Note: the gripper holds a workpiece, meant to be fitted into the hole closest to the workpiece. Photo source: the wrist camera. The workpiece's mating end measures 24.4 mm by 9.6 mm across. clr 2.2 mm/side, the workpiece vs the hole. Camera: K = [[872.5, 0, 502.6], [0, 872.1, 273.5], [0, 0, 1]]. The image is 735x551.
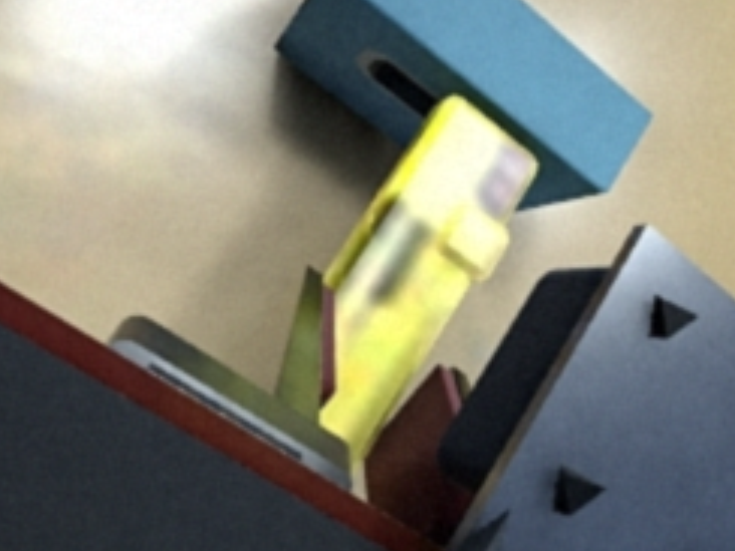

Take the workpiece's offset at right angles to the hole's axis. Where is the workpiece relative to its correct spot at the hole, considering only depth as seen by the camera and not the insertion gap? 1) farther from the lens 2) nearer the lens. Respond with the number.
2
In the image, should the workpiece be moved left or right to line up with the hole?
Left
